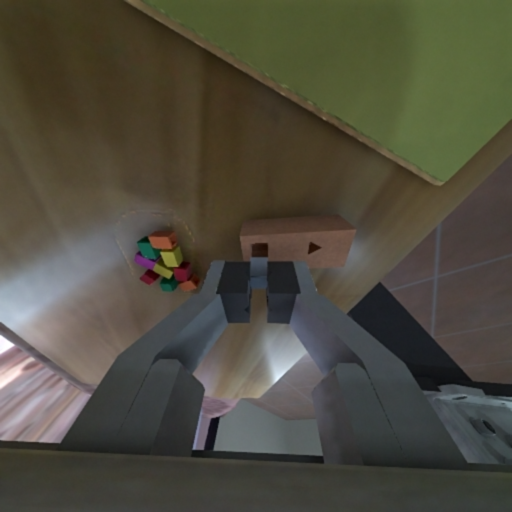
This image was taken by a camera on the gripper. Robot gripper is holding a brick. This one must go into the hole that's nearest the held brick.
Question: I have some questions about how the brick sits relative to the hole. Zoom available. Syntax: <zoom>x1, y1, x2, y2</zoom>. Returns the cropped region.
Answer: <zoom>200, 220, 300, 320</zoom>
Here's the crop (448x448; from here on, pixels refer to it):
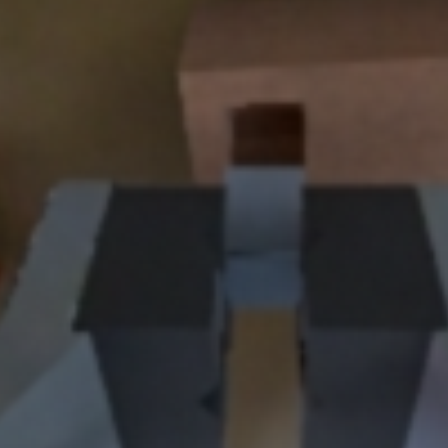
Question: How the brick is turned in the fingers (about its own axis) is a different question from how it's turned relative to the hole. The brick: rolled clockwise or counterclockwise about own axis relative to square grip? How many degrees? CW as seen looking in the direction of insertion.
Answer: 1° counterclockwise
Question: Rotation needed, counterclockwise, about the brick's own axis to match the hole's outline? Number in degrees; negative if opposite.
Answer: 3
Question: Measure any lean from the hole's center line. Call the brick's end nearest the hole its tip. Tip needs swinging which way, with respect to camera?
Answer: Away from the camera.
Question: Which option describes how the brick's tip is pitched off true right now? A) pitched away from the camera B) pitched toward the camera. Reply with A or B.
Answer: B
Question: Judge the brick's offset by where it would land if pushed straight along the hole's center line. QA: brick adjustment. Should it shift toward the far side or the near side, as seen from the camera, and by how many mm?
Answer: Near side, 2.5 mm
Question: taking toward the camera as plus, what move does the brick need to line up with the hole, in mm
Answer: +2.5 mm
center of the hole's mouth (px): x=265, y=138
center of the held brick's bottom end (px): x=265, y=196
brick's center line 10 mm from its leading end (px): x=263, y=271
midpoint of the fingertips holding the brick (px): x=264, y=225
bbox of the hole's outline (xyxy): [222, 102, 305, 171]
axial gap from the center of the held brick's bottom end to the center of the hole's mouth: 6.9 mm
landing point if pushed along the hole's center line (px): x=265, y=157
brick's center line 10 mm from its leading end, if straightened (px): x=263, y=264
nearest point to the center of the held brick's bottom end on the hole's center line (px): x=264, y=175
